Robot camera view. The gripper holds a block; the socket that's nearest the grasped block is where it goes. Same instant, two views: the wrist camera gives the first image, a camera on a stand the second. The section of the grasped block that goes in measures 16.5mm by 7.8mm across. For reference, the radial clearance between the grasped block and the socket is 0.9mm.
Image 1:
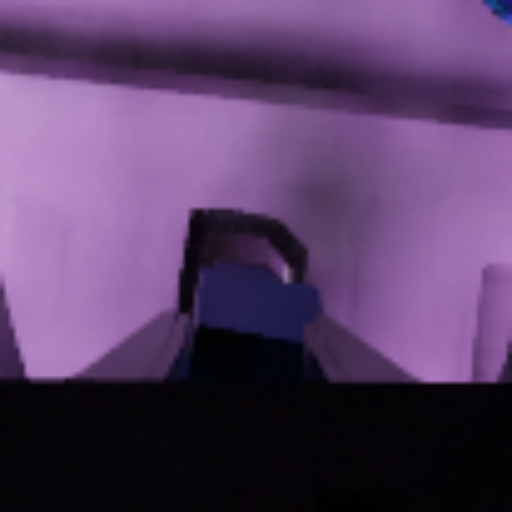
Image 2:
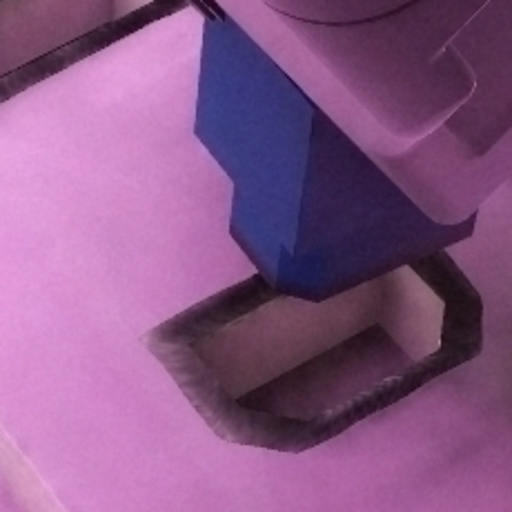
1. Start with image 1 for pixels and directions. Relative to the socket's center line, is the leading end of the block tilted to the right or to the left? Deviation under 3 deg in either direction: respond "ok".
ok
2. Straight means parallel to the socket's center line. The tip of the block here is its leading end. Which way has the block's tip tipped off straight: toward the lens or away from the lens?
Away from the lens, by 2°.
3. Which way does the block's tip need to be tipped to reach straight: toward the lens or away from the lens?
Toward the lens, by 2°.
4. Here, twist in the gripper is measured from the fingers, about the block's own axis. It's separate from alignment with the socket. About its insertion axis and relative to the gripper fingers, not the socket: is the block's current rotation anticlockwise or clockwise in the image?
clockwise
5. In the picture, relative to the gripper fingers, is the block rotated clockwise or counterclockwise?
It's rotated clockwise.
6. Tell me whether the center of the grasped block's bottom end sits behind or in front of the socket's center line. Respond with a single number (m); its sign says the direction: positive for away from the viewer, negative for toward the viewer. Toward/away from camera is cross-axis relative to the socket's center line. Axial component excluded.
-0.0020
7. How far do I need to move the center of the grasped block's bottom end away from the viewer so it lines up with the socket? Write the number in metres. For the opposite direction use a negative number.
0.0020
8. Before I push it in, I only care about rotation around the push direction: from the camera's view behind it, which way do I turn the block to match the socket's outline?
Counterclockwise
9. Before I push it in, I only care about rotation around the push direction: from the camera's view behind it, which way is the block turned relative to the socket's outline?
Clockwise
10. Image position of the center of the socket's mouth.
[242, 315]
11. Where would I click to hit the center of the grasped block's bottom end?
[241, 341]
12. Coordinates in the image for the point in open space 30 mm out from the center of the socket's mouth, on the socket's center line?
[238, 439]
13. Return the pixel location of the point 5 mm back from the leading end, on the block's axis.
[241, 360]
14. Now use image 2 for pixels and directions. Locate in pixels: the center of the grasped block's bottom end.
[361, 228]
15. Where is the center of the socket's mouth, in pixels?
[330, 337]
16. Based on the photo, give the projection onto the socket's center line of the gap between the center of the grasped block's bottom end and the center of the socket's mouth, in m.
0.0122 m
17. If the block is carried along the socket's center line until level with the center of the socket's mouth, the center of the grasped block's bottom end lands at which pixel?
[350, 323]
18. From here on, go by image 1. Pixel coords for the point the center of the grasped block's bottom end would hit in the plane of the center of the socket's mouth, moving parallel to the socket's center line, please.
[242, 297]
